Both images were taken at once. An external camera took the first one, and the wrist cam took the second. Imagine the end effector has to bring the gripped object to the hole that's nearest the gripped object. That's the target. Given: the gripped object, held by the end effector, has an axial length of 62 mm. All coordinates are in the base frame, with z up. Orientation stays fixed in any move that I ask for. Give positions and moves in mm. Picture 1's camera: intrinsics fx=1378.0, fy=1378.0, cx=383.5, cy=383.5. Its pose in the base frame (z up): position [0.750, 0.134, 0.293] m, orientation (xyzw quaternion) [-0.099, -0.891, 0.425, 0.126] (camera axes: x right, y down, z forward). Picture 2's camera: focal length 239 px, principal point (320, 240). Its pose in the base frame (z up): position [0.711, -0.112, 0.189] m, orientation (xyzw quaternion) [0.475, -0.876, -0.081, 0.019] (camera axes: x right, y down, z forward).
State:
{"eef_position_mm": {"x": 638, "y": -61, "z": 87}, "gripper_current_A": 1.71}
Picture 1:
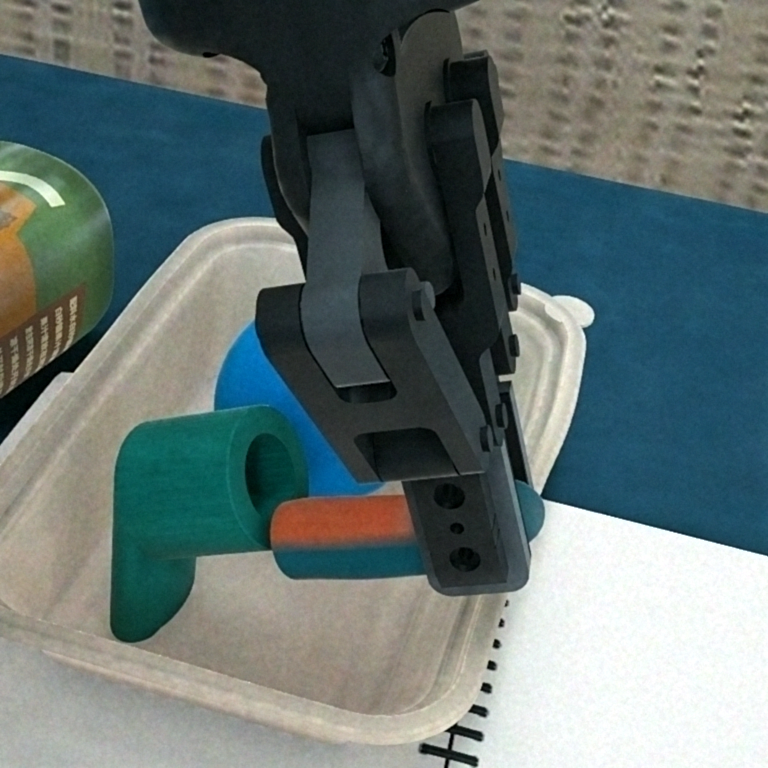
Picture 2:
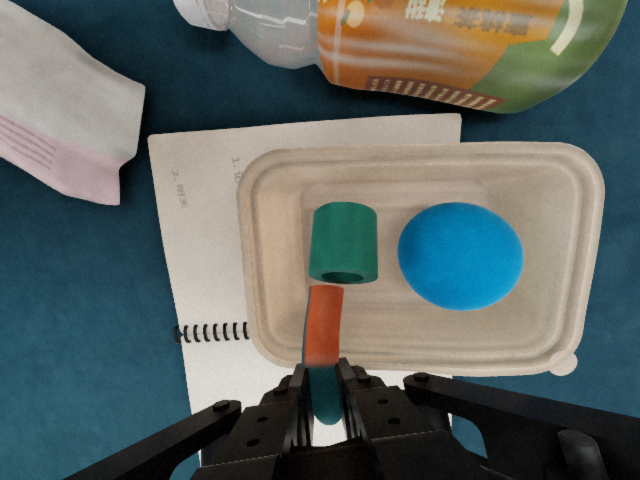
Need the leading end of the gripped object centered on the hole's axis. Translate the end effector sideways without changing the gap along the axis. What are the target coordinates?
{"x": 639, "y": -71, "z": 98}

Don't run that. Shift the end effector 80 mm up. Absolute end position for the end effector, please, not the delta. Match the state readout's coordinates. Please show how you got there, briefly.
Now at {"x": 638, "y": -61, "z": 87}
Move by {"x": 0, "y": 0, "z": 80}
x: 638 + 0 = 638
y: -61 + 0 = -61
z: 87 + 80 = 167
=> {"x": 638, "y": -61, "z": 167}
